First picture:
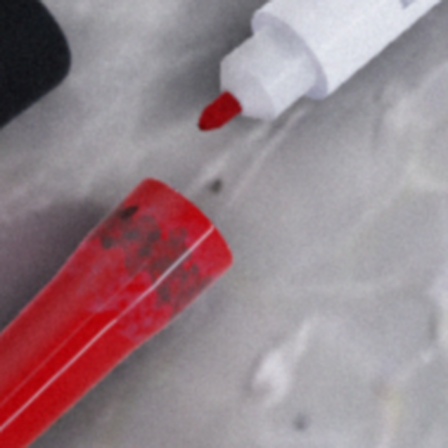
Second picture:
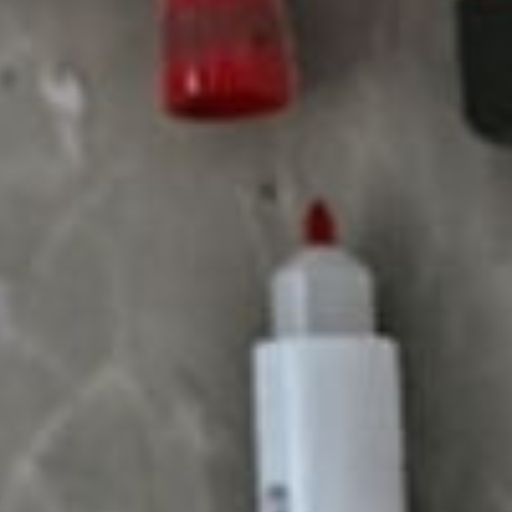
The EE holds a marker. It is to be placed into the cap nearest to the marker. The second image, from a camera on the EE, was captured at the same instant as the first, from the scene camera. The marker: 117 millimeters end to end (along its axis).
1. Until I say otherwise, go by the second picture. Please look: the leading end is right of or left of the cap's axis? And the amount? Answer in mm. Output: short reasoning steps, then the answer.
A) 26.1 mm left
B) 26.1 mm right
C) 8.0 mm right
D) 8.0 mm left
Leading end at [318, 198], cap at [229, 106]
Gap along the axis ≈ 10.0 mm
Pushed straight in, it lands at [308, 103]
Its miss has a component of 78.5 px right
Scale that way ≈ 9.83 px/mm
Offset = 78.5 / 9.83 = 8.0 mm
Final answer: C
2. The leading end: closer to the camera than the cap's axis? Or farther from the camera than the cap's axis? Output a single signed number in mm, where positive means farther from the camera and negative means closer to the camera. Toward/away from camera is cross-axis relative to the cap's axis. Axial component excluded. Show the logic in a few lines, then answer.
The second picture: leading end at [318, 198], cap at [229, 106]
The first picture: leading end at [199, 129], cap at [188, 222]
Let g be the gap along the axis, d the offset away from the second picture's camera, and s the offset to the right in the second picture
s ≈ 8.0 mm
In the second picture it looks 10.1 mm out along the axis: 0.97 g + 0.25 d - 0.01 s = 10.1
In the first picture it looks 8.6 mm out along the axis: 0.97 g - 0.25 d - 0.08 s = 8.6
Solving: g = 10.0 mm, d = 1.9 mm
Final answer: 1.9
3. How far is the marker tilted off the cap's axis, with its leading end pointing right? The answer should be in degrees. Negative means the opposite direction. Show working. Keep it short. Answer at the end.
Leading end at [318, 198]
20 mm back along its center line: [327, 394]
If it were straight, that would be at [341, 393]
The difference has a component of 14.5 px left
At about 10.23 px/mm, that's 14.5 / 10.23 = 1.4 mm
Its back end leans asin(1.4 / 20) = 4° that way, so its leading end points right
Final answer: 4
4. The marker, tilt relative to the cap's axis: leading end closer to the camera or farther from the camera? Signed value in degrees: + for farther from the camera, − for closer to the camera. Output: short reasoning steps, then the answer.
If it were straight, the marker would be seen about 79° from end-on
It's seen about 78° from end-on
Its back end leans 79 - 78 = 1° closer to the camera, so its leading end points farther from the camera
Final answer: 1
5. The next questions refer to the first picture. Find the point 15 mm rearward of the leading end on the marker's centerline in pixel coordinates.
[289, 56]
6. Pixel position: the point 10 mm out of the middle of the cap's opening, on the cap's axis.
[249, 163]
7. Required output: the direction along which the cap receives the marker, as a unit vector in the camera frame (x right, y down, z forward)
[-0.59, 0.64, -0.48]
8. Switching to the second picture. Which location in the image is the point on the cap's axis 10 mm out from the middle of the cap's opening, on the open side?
[238, 202]
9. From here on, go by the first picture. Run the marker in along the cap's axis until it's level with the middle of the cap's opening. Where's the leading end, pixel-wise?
[137, 185]
